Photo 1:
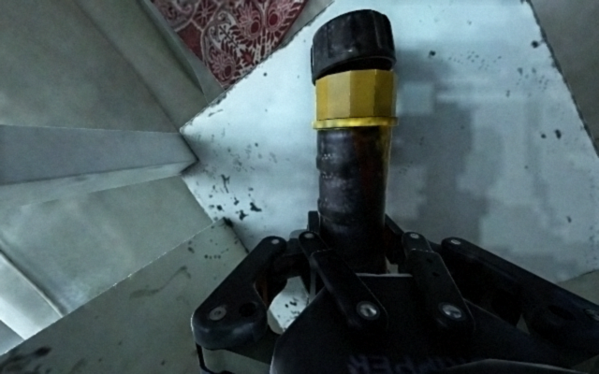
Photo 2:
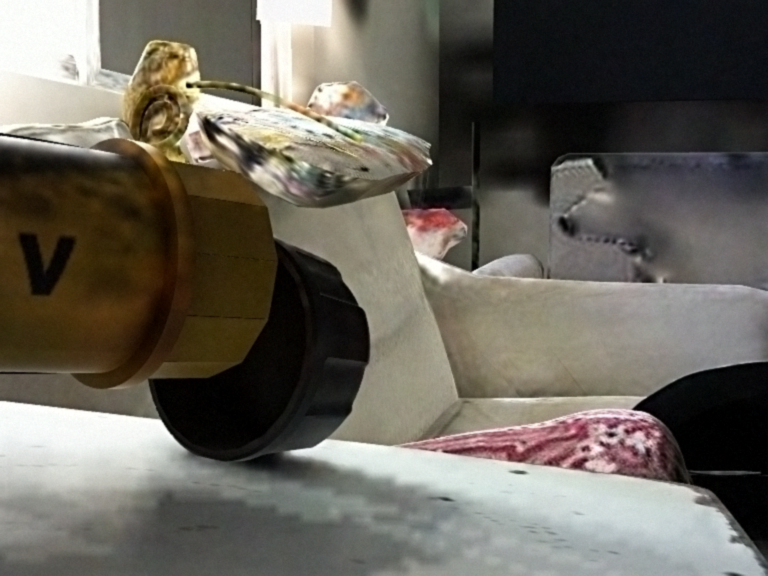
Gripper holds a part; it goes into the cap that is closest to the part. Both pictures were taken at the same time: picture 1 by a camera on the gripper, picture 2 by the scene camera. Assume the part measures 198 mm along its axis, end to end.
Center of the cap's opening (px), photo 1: (352, 75)
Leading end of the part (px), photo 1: (354, 80)
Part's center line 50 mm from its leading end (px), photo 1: (352, 166)
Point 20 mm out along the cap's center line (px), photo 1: (355, 107)
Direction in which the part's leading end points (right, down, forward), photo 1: [-0.04, -0.97, -0.25]
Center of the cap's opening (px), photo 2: (223, 343)
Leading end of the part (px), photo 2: (208, 271)
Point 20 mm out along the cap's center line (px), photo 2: (156, 334)
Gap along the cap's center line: 8 mm
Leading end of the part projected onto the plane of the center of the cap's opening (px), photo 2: (232, 277)
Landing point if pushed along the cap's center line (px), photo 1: (352, 66)
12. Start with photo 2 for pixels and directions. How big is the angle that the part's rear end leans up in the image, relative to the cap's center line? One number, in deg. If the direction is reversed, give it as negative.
-6
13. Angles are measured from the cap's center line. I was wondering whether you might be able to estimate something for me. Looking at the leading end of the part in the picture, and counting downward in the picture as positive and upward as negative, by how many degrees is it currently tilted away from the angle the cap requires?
-6°
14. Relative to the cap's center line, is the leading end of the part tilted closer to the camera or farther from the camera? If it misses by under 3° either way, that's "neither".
Closer
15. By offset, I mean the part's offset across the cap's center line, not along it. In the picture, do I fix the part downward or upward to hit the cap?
Fix it downward in the picture.
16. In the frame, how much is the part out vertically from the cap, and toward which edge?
15 mm, toward the top edge
